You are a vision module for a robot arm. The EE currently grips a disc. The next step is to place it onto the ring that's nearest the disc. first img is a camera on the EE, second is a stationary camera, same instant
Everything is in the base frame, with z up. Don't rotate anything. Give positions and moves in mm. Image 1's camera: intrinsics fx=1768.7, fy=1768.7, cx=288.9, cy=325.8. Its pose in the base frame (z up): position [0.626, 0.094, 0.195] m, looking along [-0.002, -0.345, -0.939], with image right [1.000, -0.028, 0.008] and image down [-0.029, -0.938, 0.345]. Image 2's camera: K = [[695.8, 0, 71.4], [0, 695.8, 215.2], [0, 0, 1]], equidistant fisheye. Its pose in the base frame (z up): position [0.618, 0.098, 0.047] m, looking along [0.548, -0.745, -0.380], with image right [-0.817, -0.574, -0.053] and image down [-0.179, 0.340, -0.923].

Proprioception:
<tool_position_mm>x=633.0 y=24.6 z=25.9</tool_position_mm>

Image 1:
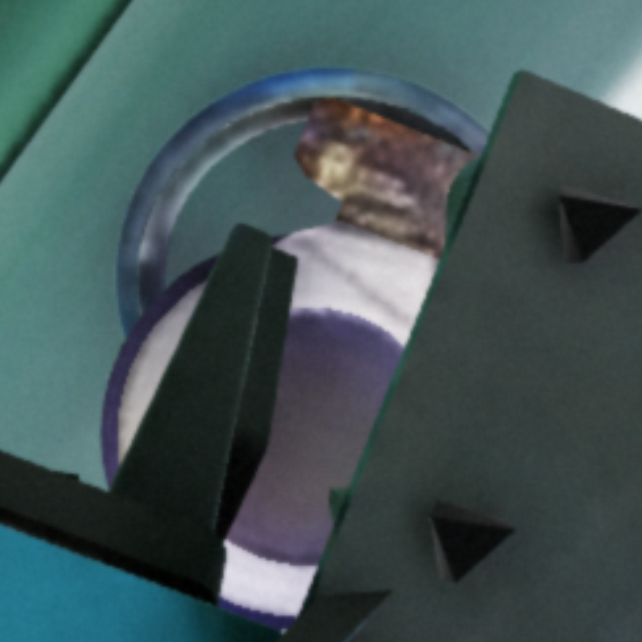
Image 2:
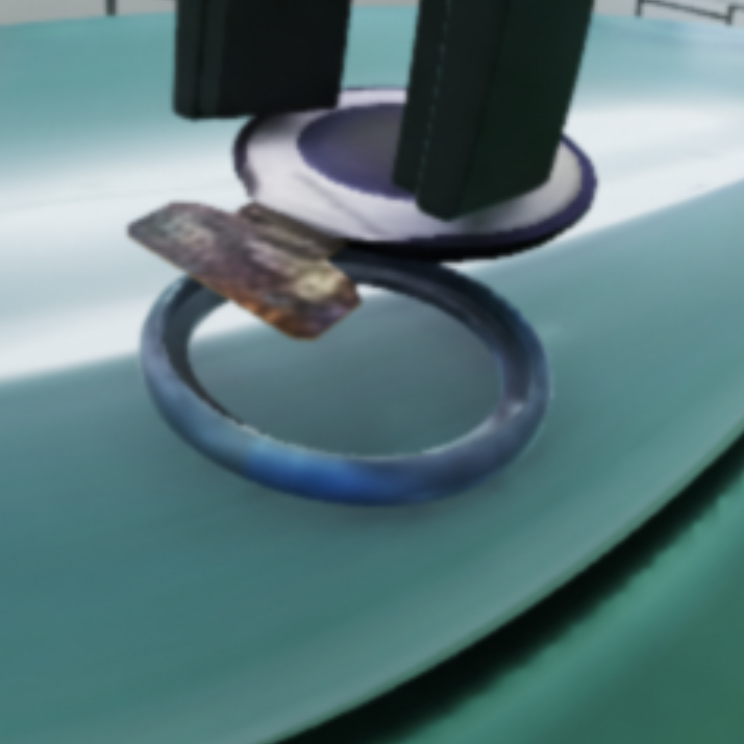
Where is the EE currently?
x=633.0 y=24.6 z=25.9

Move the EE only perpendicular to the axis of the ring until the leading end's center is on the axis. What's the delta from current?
x=0.6 y=4.1 z=0.0

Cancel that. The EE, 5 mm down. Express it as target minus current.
x=0.0 y=0.0 z=-5.0
